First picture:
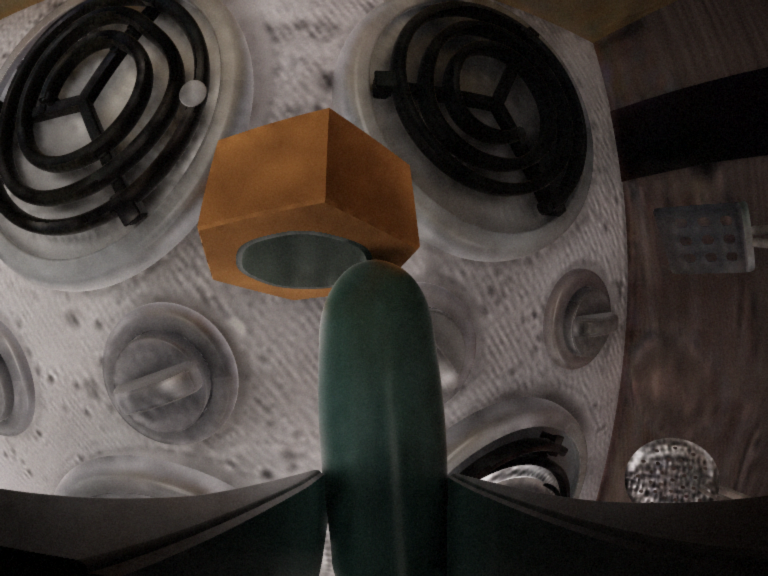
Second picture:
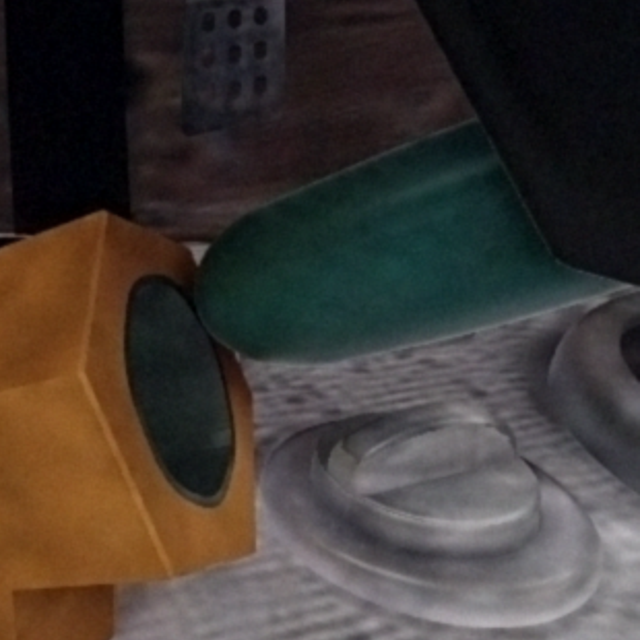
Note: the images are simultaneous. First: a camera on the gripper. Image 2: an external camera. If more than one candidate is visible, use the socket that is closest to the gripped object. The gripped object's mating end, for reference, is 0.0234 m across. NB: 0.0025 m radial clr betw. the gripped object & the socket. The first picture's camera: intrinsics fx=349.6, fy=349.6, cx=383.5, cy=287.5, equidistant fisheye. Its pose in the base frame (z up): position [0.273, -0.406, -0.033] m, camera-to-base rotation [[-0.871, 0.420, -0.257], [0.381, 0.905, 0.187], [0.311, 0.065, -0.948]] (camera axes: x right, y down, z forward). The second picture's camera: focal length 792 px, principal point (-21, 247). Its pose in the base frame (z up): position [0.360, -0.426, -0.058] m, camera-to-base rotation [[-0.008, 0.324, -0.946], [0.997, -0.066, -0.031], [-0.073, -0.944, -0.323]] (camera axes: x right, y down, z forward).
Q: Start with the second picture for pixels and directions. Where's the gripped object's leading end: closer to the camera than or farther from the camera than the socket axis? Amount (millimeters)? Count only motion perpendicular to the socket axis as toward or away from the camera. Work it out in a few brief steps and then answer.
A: The second picture: leading end at (202, 311), socket at (183, 385)
The first picture: leading end at (372, 264), socket at (304, 265)
Let g be the gap along the axis, d the offset away from the second picture's camera, and s the offset downward in the second picture
s ≈ -9.2 mm
In the second picture it looks 5.2 mm out along the axis: 0.92 g + 0.39 d + 0.02 s = 5.2
In the first picture it looks 15.0 mm across the axis (right is positive): 0.9 d - 0.43 s = 15.0
Solving: g = 0.7 mm, d = 12.3 mm
So: farther, 12.3 mm
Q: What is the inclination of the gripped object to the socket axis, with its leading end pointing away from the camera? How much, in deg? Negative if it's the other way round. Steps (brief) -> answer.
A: If it were straight, the gripped object would be seen about 69° from end-on
It's seen about 67° from end-on
Its tail end leans 69 - 67 = 2° closer to the camera, so its leading end points farther from the camera
So: 2
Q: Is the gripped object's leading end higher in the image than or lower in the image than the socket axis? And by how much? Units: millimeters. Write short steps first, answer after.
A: Leading end at (202, 311), socket at (183, 385)
Gap along the axis ≈ 0.7 mm
Pushed straight in, it lands at (197, 312)
Its miss has a component of 67.4 px up in the image
Scale that way ≈ 7.29 px/mm
Offset = 67.4 / 7.29 = 9.2 mm
So: higher, 9.2 mm
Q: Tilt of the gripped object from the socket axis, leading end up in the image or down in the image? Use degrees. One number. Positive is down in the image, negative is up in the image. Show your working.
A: Leading end at (202, 311)
30 mm back along its center line: (419, 239)
If it were straight, that would be at (425, 251)
The difference has a component of 13.5 px up in the image
At about 8.11 px/mm, that's 13.5 / 8.11 = 1.7 mm
Its tail end leans asin(1.7 / 30) = 3° that way, so its leading end points down in the image
So: 3
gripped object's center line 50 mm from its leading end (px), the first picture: (388, 505)
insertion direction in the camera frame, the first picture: [-0.06, -0.94, 0.34]
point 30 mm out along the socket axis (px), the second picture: (432, 332)
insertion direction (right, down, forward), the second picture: [-0.77, 0.29, 0.56]
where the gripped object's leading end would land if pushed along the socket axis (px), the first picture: (372, 261)
